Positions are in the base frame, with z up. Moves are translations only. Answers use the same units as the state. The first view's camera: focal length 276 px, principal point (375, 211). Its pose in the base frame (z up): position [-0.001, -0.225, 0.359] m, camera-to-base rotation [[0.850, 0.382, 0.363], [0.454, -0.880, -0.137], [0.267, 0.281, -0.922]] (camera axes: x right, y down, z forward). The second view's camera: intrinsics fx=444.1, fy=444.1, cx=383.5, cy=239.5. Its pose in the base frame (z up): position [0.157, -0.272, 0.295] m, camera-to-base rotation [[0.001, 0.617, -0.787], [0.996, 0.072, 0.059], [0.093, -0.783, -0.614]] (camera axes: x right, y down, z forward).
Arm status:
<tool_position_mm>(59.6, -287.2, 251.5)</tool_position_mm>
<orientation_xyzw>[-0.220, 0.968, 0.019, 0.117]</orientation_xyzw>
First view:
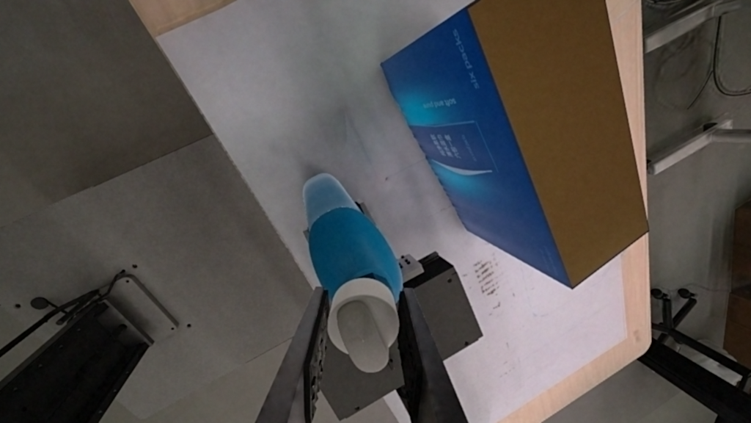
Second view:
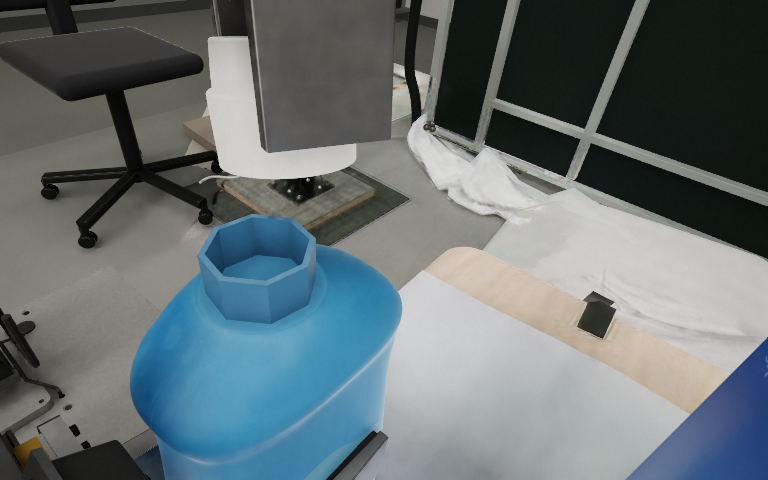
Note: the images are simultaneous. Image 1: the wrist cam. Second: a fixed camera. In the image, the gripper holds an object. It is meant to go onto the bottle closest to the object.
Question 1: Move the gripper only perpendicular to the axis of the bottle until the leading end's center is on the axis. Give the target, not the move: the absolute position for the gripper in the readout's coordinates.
(73.7, -292.5, 251.5)
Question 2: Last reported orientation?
[-0.220, 0.968, 0.019, 0.117]
